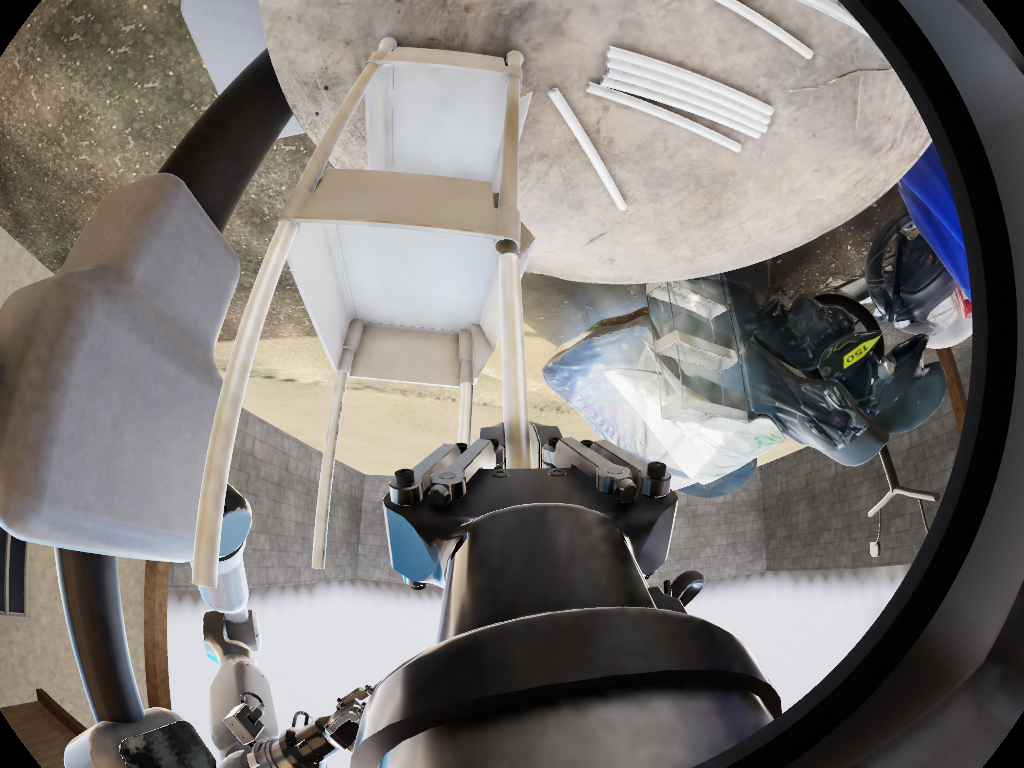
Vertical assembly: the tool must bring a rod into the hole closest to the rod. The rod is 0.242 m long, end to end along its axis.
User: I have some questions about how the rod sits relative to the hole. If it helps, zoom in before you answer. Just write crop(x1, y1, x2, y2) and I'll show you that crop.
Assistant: crop(450, 230, 550, 330)
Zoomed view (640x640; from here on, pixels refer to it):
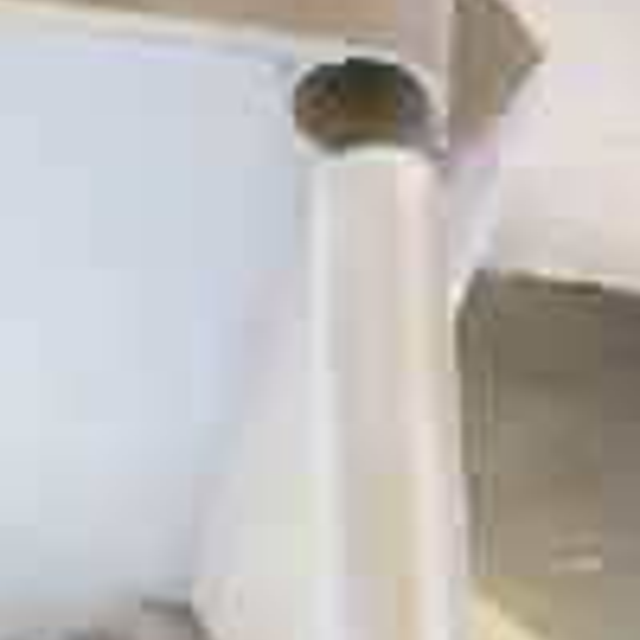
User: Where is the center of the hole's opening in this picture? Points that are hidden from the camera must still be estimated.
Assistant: (361, 106)
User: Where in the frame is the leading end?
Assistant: (377, 187)
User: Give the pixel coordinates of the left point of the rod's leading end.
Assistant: (311, 188)
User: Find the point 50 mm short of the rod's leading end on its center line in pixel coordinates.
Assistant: (395, 578)
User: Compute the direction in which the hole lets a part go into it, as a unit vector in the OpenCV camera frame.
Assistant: [0.02, -0.92, 0.38]
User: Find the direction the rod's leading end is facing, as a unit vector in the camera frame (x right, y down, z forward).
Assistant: [-0.04, -0.92, 0.40]
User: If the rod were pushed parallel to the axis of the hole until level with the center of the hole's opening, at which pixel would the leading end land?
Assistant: (378, 165)
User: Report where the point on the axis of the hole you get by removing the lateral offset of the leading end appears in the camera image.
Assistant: (360, 128)
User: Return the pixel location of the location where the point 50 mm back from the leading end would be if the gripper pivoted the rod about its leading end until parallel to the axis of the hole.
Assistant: (364, 582)
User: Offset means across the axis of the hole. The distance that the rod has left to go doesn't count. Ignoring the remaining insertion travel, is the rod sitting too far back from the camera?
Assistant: Yes.
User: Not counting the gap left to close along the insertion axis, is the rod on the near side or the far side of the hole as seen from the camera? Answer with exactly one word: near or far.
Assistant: far
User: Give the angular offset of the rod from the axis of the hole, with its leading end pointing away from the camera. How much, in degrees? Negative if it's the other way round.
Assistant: 1
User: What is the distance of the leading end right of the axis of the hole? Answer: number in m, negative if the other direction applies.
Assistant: 0.0021
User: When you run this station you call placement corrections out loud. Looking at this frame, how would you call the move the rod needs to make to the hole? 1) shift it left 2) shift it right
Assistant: 1
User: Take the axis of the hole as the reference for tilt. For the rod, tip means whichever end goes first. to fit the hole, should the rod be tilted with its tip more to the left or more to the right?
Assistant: right
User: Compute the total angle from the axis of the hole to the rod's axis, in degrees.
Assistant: 3°
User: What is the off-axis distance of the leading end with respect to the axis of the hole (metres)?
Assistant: 0.0099 m
